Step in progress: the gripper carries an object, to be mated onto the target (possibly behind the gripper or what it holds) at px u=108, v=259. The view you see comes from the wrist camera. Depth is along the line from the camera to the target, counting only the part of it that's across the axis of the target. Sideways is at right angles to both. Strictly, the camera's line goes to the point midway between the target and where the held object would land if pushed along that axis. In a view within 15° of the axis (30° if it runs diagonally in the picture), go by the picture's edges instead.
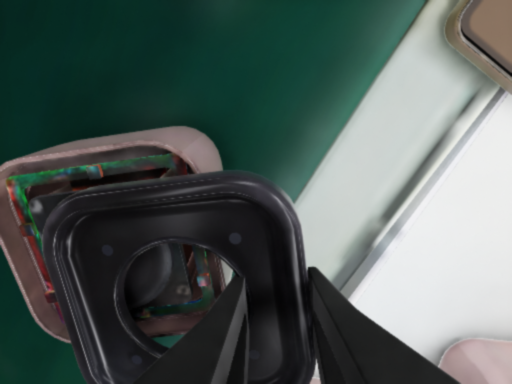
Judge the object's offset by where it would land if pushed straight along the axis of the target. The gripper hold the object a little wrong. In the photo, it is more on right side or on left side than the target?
Right side
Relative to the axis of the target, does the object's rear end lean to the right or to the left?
Left
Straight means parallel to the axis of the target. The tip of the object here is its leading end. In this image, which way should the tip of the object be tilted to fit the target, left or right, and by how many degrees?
Left, 6 degrees
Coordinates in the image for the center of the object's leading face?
(186, 296)
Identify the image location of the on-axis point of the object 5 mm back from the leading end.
(182, 304)
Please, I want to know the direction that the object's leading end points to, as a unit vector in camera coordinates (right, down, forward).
[0.09, -0.24, 0.97]
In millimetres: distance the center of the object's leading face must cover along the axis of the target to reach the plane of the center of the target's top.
6.4 mm
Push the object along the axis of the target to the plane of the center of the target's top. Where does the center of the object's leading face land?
(190, 285)
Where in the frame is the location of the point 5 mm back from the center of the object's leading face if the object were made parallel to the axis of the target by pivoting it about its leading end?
(183, 305)
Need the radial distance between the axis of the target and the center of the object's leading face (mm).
32.0 mm
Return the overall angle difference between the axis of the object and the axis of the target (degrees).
6°
